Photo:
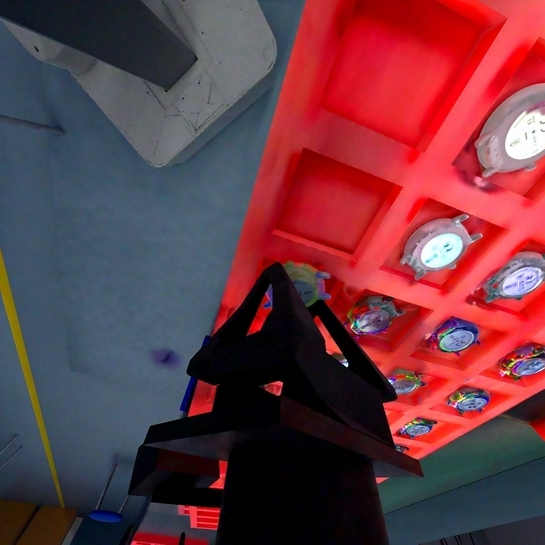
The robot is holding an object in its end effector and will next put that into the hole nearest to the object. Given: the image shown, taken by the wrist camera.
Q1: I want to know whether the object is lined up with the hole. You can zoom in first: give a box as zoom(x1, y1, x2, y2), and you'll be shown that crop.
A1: zoom(180, 160, 390, 370)
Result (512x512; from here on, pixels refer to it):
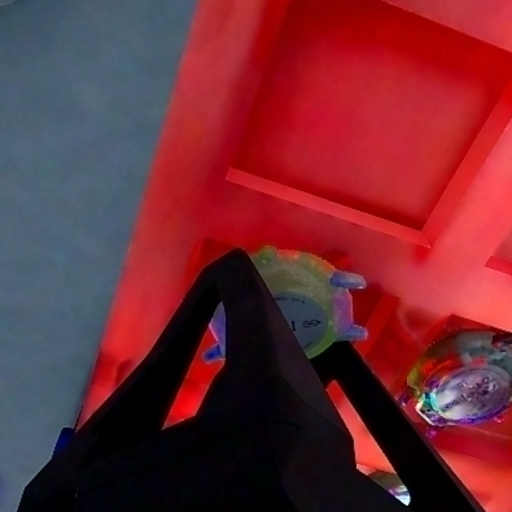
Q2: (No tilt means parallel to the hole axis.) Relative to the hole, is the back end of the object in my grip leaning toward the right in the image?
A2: Yes
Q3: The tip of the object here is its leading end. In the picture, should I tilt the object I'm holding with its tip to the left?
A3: No
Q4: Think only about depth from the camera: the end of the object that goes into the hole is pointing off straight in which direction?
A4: Toward the camera
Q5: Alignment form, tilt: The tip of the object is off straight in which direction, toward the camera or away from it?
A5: The tip is off straight by 8.4° toward the camera.
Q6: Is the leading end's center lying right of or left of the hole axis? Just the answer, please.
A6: right
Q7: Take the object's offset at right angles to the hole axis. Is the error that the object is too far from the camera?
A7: No
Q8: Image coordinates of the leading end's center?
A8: x=276, y=302
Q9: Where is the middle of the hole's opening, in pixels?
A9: x=272, y=336
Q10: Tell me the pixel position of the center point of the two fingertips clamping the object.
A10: x=275, y=300
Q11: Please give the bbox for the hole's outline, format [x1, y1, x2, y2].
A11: [155, 235, 402, 417]
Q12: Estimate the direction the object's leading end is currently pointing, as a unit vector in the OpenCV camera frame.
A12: [-0.03, -0.64, 0.77]
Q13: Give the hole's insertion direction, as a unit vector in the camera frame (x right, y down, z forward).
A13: [0.03, -0.52, 0.85]
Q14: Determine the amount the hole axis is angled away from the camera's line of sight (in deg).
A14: 38.2 degrees
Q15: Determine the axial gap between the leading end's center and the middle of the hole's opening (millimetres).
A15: 11.3 mm
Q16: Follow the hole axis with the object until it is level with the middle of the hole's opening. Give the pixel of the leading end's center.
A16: x=274, y=282
